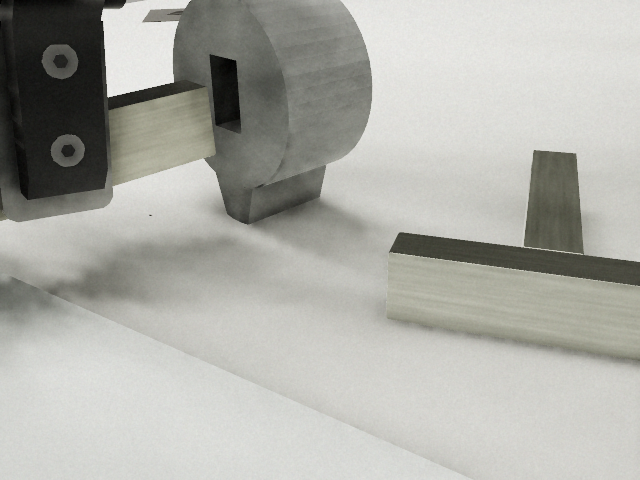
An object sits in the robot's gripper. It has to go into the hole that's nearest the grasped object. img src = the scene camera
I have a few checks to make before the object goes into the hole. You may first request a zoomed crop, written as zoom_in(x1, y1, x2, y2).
zoom_in(70, 0, 290, 220)
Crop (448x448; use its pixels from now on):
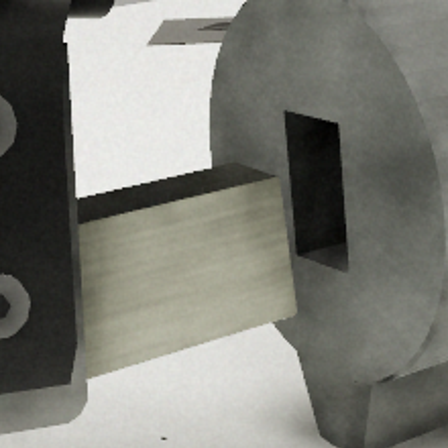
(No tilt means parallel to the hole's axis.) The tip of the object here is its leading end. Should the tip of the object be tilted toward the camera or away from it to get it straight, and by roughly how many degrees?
Away from the camera, 4°
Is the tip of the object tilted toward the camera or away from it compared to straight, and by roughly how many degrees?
Toward the camera, 4°
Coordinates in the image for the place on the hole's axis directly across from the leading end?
x=265, y=203
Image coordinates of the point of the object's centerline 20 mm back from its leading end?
x=110, y=280
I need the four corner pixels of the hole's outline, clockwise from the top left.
x=283, y=110, x=338, y=123, x=349, y=274, x=296, y=255
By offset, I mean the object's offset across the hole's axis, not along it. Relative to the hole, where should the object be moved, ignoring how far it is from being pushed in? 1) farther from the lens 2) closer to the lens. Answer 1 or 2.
2
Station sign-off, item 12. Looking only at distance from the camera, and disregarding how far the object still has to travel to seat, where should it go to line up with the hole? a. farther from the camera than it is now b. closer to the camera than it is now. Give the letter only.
b
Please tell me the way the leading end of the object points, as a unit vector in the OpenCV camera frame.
[0.77, -0.34, 0.54]
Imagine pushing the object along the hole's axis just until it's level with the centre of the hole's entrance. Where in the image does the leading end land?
x=318, y=225
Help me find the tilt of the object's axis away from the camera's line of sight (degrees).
63°
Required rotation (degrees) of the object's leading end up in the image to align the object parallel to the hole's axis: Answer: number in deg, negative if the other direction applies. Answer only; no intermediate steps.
-1
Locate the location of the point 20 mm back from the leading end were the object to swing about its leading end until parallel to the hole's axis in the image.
x=114, y=275
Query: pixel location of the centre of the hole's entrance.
x=316, y=192
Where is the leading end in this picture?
x=268, y=238
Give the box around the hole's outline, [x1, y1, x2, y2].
[283, 110, 349, 274]
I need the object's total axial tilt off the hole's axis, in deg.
4°
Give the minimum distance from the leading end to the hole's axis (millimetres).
4 mm
